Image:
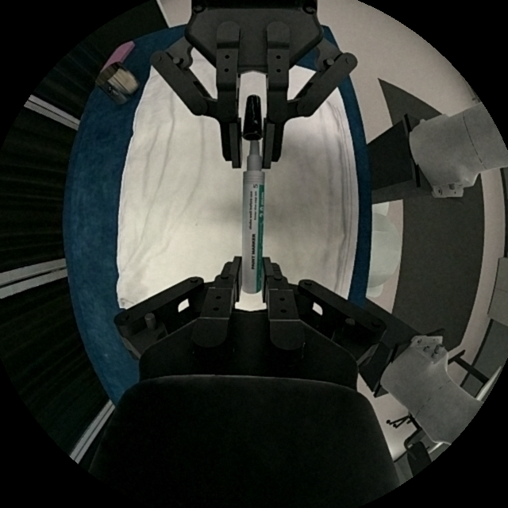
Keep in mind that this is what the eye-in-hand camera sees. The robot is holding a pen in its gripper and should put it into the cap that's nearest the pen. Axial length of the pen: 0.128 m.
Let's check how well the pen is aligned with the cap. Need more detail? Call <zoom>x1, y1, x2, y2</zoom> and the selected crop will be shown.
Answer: <zoom>210, 100, 310, 200</zoom>
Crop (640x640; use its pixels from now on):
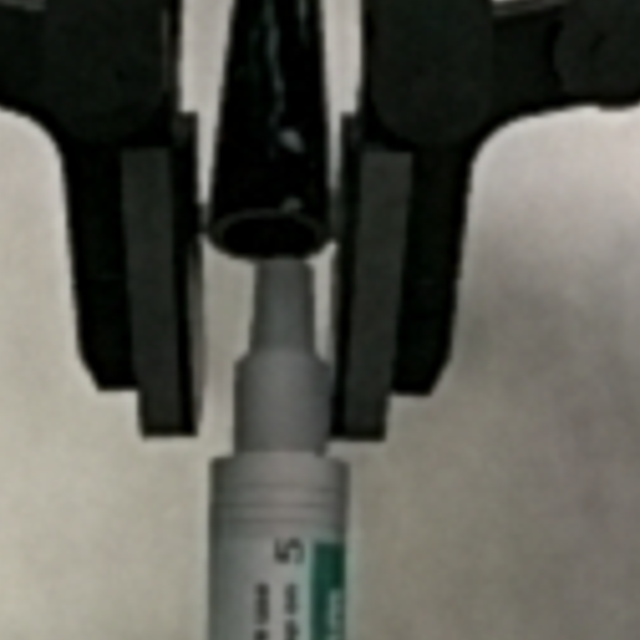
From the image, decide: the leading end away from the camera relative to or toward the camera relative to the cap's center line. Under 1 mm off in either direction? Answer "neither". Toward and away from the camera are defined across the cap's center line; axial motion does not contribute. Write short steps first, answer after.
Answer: Leading end at [285, 217], cap at [269, 237]
Gap along the axis ≈ 1.1 mm
Pushed straight in, it lands at [286, 209]
Its miss has a component of 27.9 px toward the camera
Scale that way ≈ 3.68 px/mm
Offset = 27.9 / 3.68 = 7.6 mm
Final answer: Toward
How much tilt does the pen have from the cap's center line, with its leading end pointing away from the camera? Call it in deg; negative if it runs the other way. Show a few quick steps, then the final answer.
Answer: If it were straight, the pen would be seen about 61° from end-on
It's seen about 70° from end-on
Its rear end leans 70 - 61 = 9° away from the camera, so its leading end points toward the camera
Final answer: -9
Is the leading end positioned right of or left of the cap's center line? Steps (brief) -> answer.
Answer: Leading end at [285, 217], cap at [269, 237]
Gap along the axis ≈ 1.1 mm
Pushed straight in, it lands at [286, 209]
Its miss has a component of 16.2 px right
Scale that way ≈ 8.16 px/mm
Offset = 16.2 / 8.16 = 2.0 mm
Final answer: Right
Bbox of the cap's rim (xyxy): [223, 216, 314, 257]
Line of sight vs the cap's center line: 62°
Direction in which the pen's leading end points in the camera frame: [0.02, -0.96, -0.28]
